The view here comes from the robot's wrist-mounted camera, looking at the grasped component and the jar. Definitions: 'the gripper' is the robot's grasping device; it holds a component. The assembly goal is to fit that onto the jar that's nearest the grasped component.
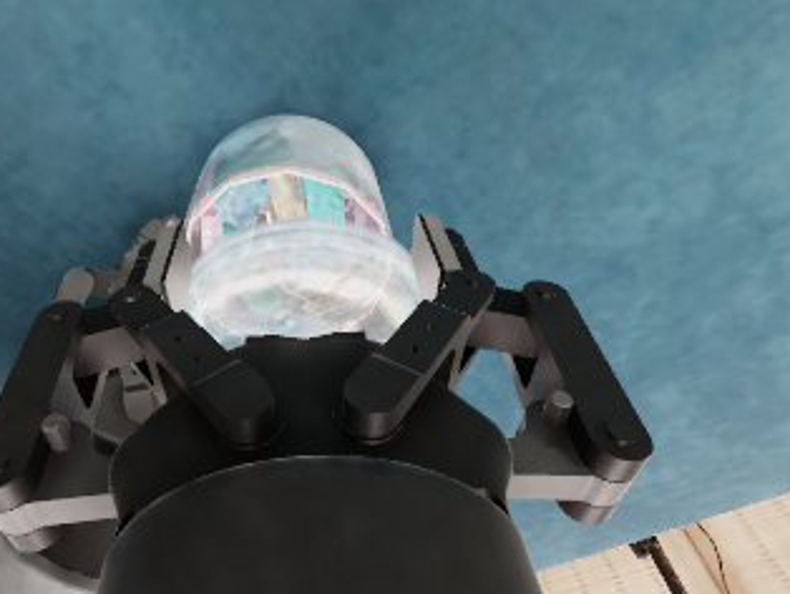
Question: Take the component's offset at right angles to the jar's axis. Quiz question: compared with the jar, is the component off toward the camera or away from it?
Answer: Away from it
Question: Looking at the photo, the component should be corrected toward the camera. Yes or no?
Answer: Yes
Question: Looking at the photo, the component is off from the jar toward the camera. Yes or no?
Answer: No
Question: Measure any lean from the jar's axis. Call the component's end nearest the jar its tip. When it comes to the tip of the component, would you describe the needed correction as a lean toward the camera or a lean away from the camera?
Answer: Away
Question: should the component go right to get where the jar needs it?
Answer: no
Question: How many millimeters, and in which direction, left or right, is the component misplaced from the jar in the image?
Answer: 7 mm, right
